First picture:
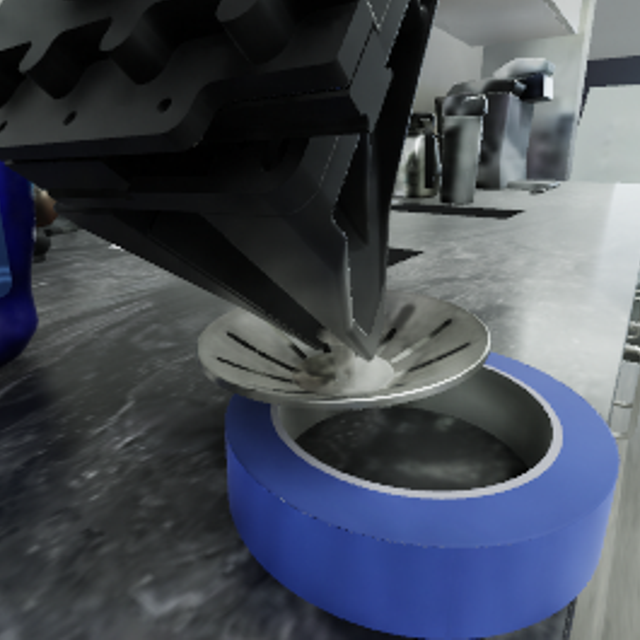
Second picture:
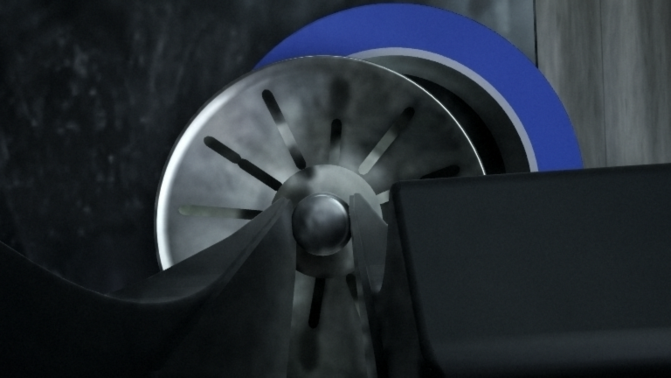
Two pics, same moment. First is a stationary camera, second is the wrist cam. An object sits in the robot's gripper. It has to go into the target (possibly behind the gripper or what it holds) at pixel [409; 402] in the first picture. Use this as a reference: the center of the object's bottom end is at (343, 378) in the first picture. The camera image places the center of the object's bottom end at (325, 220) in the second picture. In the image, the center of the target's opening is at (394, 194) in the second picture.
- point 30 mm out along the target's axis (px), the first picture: (415, 305)
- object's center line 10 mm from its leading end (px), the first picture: (341, 348)
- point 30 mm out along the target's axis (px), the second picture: (406, 195)
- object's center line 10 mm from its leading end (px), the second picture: (323, 224)
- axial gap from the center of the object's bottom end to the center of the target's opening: 5.0 mm
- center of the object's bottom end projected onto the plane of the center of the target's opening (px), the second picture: (325, 219)
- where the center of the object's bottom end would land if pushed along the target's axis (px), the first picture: (342, 393)
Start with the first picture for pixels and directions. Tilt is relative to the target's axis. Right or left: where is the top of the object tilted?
left
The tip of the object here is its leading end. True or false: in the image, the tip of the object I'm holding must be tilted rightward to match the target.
False
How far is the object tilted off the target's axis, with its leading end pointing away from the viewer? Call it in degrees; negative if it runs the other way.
1.7
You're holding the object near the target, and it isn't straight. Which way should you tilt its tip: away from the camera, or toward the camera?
toward
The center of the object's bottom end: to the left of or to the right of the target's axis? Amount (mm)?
left, 20.0 mm
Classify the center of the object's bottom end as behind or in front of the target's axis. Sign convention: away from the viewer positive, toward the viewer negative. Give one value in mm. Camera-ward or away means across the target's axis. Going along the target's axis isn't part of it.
3.3
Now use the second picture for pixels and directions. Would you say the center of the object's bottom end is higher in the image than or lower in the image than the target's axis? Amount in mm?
lower, 7.0 mm
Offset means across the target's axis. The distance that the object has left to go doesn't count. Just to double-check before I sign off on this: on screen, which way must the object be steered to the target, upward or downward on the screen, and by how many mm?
Upward, 7.0 mm
